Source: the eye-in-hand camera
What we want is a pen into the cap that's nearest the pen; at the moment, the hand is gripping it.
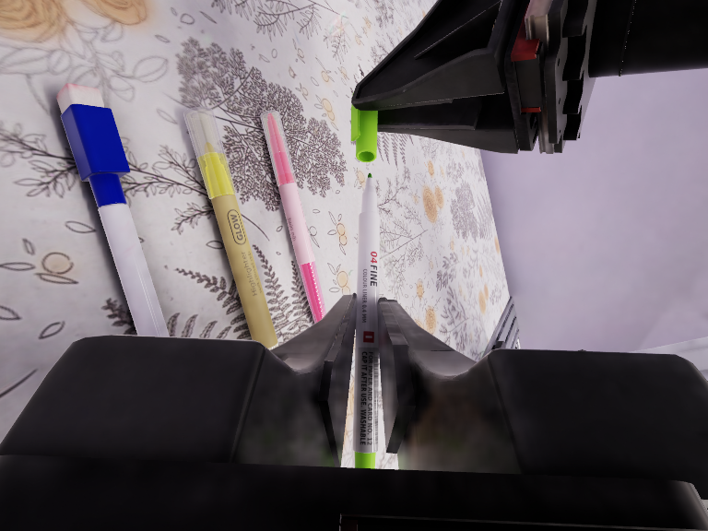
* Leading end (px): x=369, y=172
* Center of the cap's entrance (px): x=366, y=156
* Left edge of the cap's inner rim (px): x=358, y=156
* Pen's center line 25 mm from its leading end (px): x=369, y=218
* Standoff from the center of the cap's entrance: 12.2 mm
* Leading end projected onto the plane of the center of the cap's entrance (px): x=370, y=152
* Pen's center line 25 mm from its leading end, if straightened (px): x=369, y=218

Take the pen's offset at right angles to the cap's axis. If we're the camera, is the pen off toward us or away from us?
toward us

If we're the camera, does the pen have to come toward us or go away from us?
away from us

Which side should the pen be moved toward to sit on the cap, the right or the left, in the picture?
left
